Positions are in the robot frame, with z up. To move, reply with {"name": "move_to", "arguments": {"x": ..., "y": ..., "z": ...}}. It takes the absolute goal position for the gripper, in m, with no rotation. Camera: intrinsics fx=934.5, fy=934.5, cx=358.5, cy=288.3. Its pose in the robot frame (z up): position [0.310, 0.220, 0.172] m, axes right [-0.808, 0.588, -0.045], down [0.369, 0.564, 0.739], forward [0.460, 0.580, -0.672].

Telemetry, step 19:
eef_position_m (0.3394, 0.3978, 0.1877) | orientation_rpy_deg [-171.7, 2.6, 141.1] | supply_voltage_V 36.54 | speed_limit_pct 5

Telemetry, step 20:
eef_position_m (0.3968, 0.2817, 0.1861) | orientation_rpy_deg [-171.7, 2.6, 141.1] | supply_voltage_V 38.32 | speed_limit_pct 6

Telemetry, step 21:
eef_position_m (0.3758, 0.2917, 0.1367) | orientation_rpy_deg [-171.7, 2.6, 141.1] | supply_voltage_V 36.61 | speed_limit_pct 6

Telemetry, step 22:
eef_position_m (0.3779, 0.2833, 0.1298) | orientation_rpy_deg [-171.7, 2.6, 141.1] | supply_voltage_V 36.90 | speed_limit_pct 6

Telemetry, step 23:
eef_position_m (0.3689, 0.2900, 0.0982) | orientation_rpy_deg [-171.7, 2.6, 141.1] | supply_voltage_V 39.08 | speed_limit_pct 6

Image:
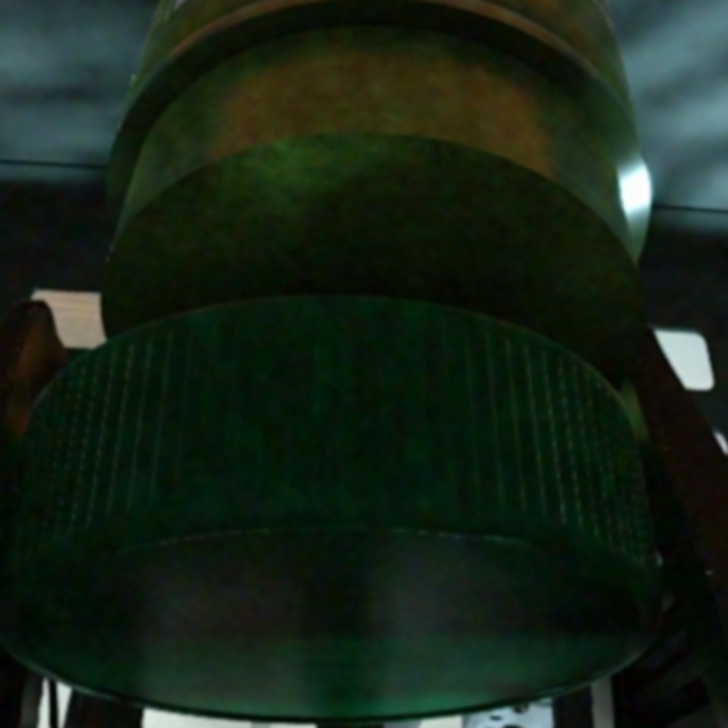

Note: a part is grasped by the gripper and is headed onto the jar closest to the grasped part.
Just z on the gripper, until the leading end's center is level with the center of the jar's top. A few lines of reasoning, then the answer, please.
Now at (0.3689, 0.2900, 0.0982)
Move by (0.0000, 0.0000, -0.0090)
x: 0.3689 + 0.0000 = 0.3689
y: 0.2900 + 0.0000 = 0.2900
z: 0.0982 - 0.0090 = 0.0892
So: {"name": "move_to", "arguments": {"x": 0.3689, "y": 0.2900, "z": 0.0892}}
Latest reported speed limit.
6%
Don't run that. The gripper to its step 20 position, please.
{"name": "move_to", "arguments": {"x": 0.3968, "y": 0.2817, "z": 0.1861}}
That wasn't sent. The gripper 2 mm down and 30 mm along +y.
{"name": "move_to", "arguments": {"x": 0.3689, "y": 0.3200, "z": 0.0962}}
